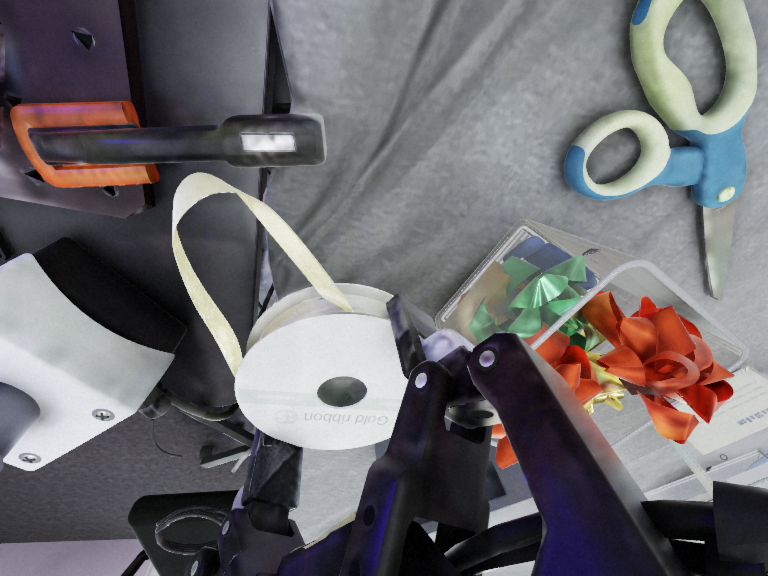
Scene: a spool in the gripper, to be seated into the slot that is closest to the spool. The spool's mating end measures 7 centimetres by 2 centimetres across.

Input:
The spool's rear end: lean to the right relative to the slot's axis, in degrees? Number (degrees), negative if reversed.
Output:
0
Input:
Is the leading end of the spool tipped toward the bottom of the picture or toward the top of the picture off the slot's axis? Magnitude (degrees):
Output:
0°
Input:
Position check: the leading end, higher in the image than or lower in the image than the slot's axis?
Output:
Higher
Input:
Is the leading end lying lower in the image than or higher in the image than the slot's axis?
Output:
Higher
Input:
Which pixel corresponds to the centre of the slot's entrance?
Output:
x=447, y=495
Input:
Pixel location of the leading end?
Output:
x=382, y=421
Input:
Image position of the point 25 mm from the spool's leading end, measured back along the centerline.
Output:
x=359, y=394
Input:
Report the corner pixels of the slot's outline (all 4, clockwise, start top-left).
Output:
x=396, y=496, x=492, y=460, x=506, y=494, x=401, y=532
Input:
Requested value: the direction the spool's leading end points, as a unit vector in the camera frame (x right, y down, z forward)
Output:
[0.44, 0.73, 0.53]
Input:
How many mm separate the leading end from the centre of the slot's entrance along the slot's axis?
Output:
91.3 mm
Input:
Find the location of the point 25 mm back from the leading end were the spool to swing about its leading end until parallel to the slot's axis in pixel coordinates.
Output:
x=358, y=394
